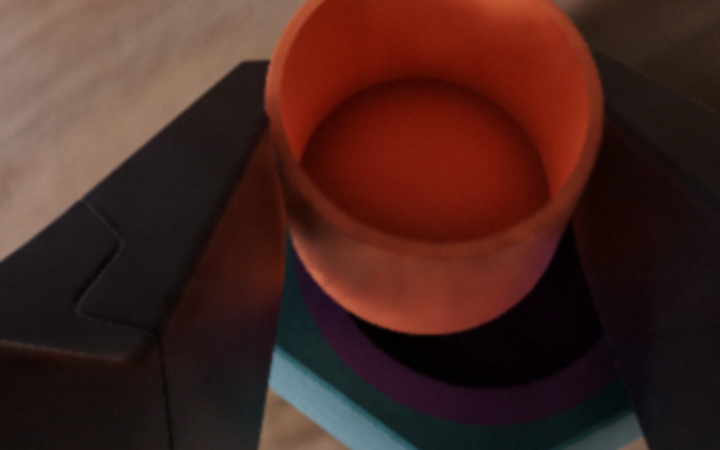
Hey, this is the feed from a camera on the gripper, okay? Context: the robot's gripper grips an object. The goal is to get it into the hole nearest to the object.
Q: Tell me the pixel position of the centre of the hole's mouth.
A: (474, 226)

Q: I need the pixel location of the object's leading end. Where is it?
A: (421, 197)

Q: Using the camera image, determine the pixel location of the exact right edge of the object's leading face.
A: (559, 218)

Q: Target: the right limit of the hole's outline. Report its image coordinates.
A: (633, 249)

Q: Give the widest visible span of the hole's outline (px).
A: 318 px

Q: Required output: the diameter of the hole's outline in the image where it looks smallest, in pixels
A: 292 px

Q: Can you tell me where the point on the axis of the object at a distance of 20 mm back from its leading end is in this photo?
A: (429, 116)

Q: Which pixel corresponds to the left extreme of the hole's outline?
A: (323, 203)

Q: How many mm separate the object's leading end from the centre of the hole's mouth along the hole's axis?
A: 1.6 mm

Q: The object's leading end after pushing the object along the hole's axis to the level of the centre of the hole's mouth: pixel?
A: (420, 203)

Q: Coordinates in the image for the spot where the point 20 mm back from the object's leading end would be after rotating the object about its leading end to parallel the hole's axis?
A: (425, 109)

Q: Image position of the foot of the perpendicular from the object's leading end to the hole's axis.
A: (475, 220)

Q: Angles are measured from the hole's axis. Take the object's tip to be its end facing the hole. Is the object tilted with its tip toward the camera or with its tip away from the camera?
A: It's tilted 2° with its tip away from the camera.

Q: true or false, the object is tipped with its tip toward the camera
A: false

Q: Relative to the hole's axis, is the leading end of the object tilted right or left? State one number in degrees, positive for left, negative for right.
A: 1

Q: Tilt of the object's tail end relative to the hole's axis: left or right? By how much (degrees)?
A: right, 1°

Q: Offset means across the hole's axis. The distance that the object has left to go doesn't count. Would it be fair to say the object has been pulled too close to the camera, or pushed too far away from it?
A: pushed

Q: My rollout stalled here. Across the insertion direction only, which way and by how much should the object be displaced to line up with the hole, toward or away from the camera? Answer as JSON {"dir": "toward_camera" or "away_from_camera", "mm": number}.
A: {"dir": "toward_camera", "mm": 1.6}

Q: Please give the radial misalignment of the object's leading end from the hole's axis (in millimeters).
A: 6.0 mm
